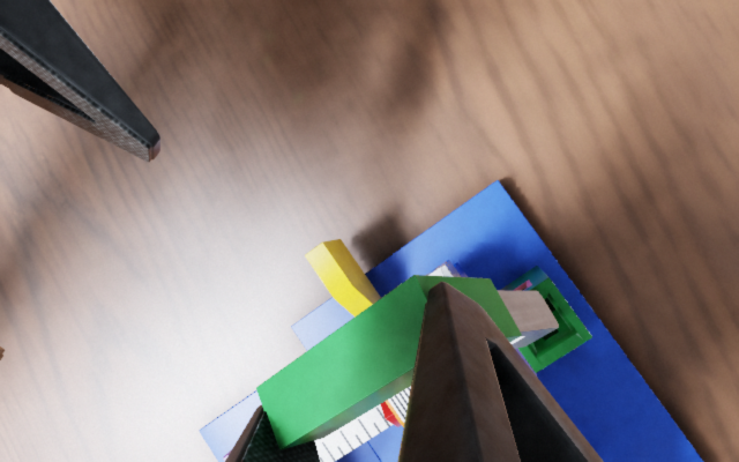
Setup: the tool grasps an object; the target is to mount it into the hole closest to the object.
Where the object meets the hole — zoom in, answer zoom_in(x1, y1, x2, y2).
zoom_in(470, 230, 640, 400)
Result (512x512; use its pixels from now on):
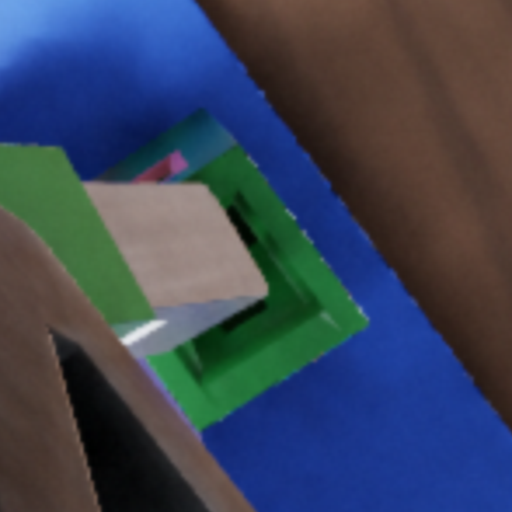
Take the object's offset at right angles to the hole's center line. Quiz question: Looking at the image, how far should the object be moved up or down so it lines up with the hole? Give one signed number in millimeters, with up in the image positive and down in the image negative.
-4 mm
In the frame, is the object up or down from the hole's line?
It's up from the line in the frame.
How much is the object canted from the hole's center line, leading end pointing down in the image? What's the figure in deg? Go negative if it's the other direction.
6.4
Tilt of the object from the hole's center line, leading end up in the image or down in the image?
down
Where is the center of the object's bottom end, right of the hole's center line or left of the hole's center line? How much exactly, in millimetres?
left, 2 mm
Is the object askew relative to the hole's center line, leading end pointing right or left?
right
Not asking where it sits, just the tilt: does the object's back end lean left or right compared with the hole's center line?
left
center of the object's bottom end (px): (204, 266)
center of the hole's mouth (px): (218, 289)
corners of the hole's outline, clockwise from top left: (120, 269), (235, 194), (318, 308), (201, 383)
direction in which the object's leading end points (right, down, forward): [0.60, 0.09, 0.80]
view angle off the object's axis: 20.9°
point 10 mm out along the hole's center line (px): (226, 305)
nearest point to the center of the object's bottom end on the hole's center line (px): (225, 302)
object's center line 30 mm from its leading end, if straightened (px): (230, 320)
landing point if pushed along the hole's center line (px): (198, 254)
